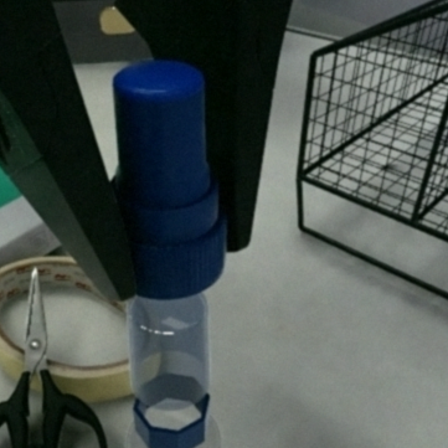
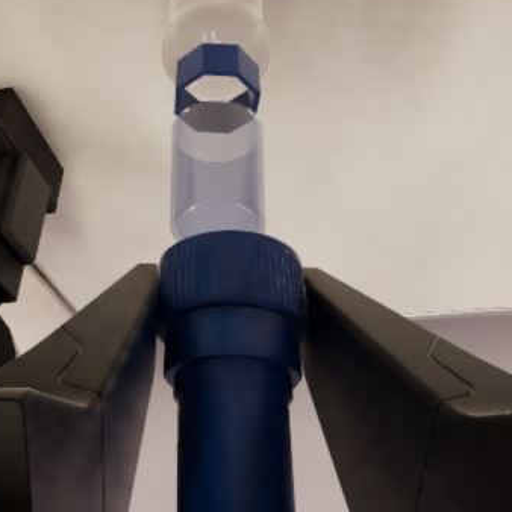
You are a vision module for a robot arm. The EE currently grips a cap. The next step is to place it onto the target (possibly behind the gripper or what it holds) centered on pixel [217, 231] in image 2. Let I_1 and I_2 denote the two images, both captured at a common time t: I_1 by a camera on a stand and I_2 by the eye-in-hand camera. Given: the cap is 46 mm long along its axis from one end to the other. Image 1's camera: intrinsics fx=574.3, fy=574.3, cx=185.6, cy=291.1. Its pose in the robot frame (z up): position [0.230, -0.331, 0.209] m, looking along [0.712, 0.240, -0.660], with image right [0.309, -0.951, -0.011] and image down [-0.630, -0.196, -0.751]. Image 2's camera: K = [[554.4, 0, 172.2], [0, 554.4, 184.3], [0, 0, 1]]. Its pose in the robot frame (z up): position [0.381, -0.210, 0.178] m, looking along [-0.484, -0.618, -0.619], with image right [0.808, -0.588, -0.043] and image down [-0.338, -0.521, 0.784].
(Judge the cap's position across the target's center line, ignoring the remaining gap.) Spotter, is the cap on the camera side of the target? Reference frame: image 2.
Yes

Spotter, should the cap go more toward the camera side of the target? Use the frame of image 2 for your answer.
No

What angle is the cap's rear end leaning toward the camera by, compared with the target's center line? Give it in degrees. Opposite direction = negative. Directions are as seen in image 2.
1

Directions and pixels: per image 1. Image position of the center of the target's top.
[167, 304]

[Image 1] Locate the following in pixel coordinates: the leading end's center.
[167, 262]

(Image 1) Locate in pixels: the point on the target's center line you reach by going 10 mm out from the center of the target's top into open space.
[166, 273]

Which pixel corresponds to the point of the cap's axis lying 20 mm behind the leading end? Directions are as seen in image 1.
[163, 190]

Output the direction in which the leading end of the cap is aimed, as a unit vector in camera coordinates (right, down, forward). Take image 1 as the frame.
[0.02, 0.76, 0.65]

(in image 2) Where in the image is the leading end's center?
[229, 269]

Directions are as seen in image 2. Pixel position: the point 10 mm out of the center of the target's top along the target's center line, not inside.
[217, 272]

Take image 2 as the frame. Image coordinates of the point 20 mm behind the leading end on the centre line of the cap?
[231, 369]

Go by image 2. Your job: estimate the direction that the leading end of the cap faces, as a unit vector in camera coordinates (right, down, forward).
[0.04, -0.78, 0.63]

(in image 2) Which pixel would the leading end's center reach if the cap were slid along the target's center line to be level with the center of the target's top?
[228, 224]

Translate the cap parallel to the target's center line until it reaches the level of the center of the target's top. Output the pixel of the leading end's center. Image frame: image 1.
[168, 295]

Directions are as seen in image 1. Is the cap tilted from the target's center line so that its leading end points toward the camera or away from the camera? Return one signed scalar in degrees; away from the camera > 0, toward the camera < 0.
-1
